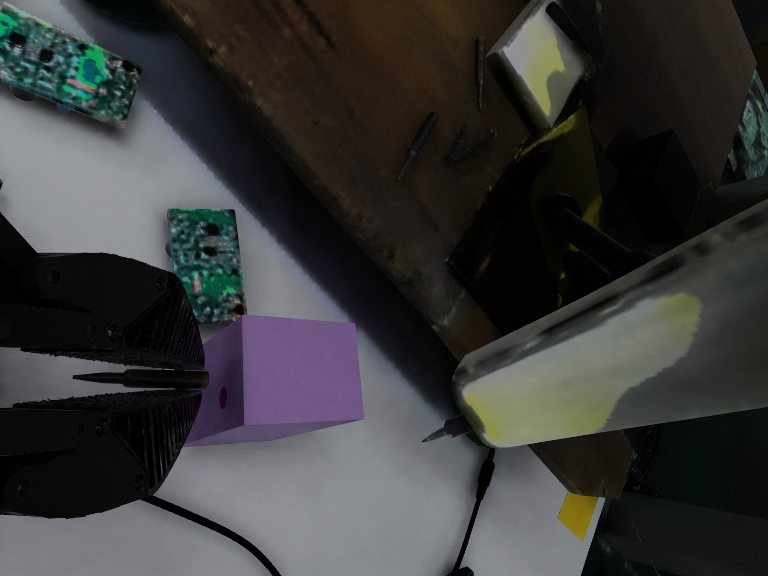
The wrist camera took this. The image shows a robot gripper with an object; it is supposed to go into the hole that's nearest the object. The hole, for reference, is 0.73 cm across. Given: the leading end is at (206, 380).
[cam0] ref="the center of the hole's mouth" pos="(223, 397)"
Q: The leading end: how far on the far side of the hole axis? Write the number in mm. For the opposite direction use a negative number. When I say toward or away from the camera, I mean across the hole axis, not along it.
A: 3.6

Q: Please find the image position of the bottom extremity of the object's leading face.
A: (206, 388)

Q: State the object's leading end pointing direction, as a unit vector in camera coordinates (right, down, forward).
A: [0.80, 0.13, 0.58]

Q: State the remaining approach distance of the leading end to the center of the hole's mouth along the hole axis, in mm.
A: 5.6 mm

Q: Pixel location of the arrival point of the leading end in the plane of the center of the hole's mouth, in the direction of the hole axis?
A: (220, 380)

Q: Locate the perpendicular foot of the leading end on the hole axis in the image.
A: (208, 398)

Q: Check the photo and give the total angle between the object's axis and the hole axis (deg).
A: 1
